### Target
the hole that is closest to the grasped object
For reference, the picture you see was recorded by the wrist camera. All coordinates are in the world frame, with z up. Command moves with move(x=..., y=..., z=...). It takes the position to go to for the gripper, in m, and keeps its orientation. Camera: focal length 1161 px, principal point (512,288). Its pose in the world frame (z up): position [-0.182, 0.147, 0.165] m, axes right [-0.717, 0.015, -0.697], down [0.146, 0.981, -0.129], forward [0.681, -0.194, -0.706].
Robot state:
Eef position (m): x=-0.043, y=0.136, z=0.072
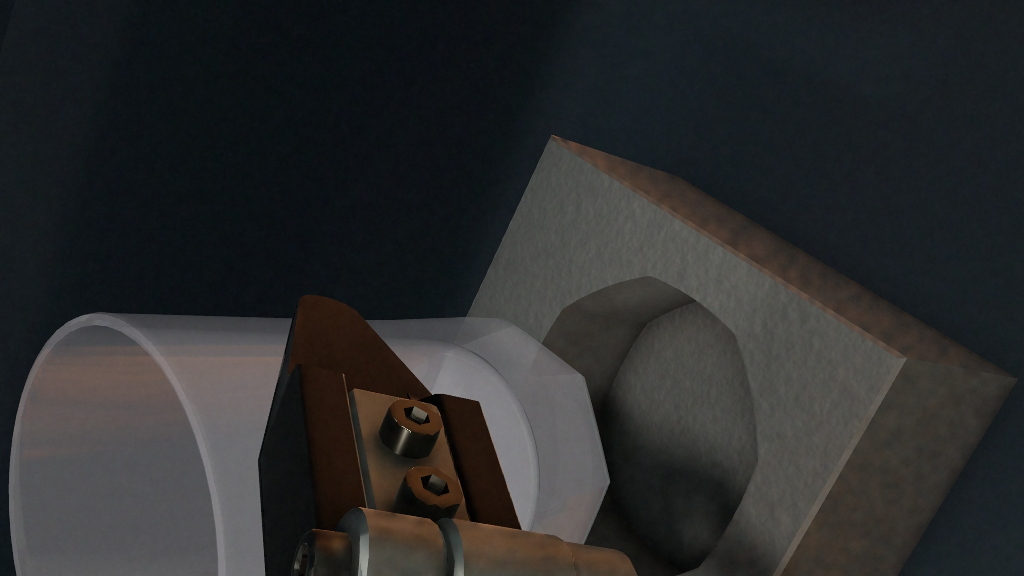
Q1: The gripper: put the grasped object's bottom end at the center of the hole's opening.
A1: move(x=-0.064, y=0.133, z=0.069)
